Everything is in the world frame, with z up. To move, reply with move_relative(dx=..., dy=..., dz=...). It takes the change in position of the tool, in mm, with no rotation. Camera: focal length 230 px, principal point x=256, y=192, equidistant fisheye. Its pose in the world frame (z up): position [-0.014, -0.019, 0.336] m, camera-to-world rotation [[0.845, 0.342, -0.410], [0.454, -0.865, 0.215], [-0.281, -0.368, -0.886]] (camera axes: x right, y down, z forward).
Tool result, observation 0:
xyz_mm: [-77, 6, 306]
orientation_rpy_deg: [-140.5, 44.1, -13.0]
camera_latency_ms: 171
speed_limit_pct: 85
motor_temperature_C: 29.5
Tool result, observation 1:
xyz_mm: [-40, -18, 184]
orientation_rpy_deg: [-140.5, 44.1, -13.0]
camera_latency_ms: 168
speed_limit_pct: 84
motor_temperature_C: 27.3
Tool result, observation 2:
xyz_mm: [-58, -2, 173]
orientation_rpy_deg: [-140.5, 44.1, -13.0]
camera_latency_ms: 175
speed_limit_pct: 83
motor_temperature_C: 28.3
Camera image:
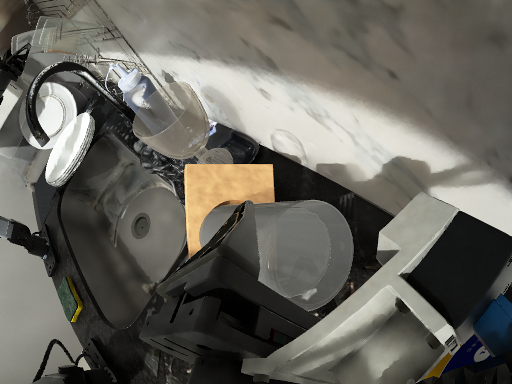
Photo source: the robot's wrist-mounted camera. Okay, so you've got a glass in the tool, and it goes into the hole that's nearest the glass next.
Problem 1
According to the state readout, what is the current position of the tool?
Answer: [-58, -2, 173]
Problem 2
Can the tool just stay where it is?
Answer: move_relative(dx=0, dy=0, dz=0)
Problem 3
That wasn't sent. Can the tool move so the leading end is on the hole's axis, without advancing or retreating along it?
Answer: move_relative(dx=4, dy=6, dz=-4)
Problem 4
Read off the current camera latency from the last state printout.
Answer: 175 ms
